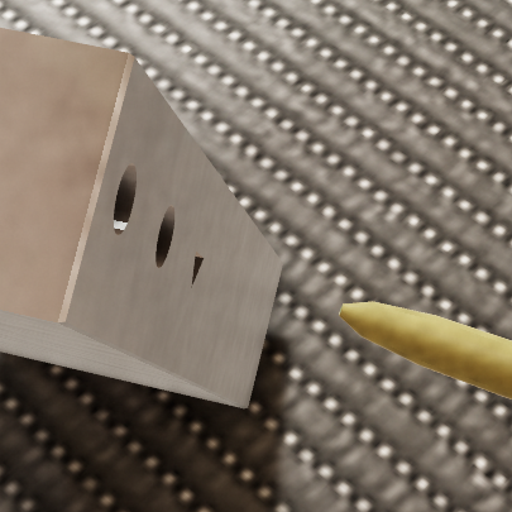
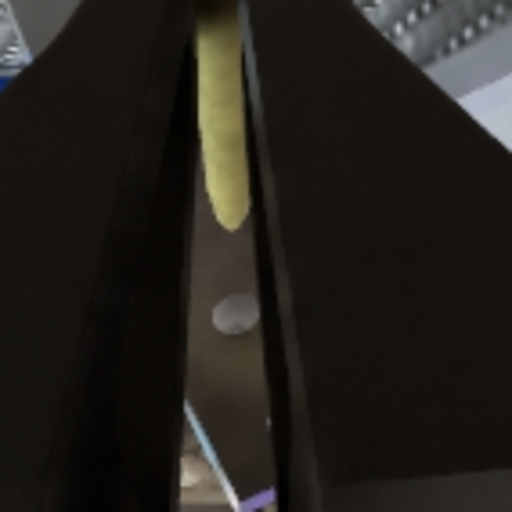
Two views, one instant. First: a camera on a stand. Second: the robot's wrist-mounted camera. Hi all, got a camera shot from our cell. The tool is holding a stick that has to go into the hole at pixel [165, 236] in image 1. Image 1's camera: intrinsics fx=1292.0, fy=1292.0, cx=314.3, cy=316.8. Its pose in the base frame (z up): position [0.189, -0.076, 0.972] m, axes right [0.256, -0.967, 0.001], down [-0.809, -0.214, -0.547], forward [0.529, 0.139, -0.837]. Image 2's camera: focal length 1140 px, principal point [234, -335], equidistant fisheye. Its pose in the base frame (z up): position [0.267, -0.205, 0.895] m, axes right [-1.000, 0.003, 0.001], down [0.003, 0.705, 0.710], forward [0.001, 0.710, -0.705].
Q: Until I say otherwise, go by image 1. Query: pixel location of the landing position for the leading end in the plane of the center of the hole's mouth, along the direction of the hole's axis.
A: [172, 272]
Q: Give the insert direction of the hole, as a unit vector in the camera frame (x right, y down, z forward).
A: [-0.97, -0.21, 0.14]
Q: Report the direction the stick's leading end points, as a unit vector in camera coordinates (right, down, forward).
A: [-0.94, -0.33, -0.11]
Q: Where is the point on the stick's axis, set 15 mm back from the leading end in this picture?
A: [464, 353]
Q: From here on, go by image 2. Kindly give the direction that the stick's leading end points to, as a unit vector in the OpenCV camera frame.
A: [0.03, 0.87, 0.50]
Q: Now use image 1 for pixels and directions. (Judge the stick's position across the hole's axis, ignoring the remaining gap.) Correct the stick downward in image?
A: No
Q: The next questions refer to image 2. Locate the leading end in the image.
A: [233, 226]
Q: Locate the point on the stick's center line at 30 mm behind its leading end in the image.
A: [224, 83]
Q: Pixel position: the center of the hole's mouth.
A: [236, 313]
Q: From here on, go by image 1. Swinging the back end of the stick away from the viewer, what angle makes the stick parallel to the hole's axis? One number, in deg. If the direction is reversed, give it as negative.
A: -14
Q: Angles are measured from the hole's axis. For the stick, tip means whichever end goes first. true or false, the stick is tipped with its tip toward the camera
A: true
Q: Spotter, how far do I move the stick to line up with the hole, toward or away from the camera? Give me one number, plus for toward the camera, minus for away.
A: +6.5 mm
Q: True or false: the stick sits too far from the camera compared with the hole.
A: True
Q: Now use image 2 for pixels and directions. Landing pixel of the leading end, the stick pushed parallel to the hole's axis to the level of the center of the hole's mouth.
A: [233, 265]
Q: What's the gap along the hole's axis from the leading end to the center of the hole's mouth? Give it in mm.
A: 19.9 mm
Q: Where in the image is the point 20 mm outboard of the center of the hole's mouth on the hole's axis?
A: [236, 281]
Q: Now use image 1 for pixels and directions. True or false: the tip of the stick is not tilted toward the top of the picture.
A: False
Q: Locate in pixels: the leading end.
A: [340, 309]
